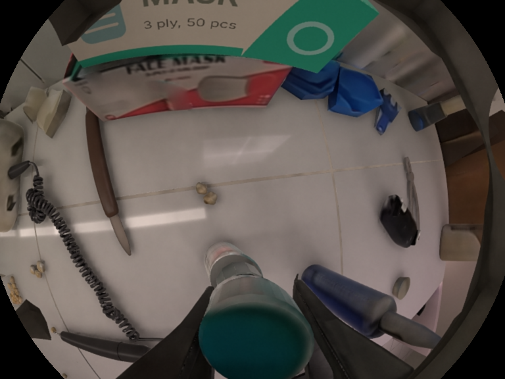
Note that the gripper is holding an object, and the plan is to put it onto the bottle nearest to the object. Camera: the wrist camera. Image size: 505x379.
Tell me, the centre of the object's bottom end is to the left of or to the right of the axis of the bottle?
left
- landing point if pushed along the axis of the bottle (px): (239, 288)
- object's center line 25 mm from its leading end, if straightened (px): (273, 360)

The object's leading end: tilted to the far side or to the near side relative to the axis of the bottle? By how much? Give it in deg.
far side, 11°

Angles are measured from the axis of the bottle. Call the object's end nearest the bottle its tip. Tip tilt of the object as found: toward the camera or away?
As found, the tip is tilted 11° away from the camera.
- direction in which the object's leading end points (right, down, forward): [0.03, 0.19, 0.98]
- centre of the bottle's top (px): (244, 295)

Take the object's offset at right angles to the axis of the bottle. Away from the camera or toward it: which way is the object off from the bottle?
toward

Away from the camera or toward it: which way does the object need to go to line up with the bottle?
away

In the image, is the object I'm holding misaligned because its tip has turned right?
Yes

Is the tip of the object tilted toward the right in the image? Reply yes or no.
yes
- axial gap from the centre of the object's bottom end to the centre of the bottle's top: 32.9 mm
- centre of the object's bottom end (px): (253, 320)
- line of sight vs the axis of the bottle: 30°
